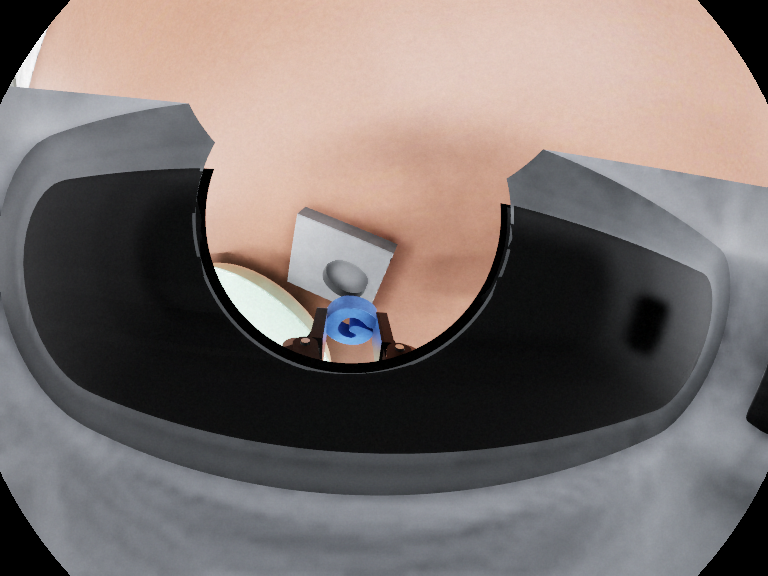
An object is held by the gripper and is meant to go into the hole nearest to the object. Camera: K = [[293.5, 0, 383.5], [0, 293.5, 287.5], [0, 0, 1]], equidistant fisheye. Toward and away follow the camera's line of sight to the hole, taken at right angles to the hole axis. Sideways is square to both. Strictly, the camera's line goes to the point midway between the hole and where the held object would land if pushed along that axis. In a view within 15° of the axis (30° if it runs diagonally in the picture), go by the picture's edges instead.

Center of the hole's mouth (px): [344, 279]
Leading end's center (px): [351, 313]
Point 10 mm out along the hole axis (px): [340, 287]
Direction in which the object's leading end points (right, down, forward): [-0.07, -0.60, 0.79]
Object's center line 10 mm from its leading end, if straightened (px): [345, 324]
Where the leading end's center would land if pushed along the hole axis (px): [366, 281]
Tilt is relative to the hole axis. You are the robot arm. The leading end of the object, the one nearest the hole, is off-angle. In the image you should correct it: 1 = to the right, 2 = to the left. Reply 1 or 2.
1
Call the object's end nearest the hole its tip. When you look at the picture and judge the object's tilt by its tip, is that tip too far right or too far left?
The tip is too far left.
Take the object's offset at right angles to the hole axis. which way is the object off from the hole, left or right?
right
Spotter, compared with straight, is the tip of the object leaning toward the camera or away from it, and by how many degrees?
Away from the camera, 9°
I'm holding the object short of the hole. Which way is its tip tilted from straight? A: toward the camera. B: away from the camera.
B
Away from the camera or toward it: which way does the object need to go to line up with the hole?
away
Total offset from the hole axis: 17.0 mm
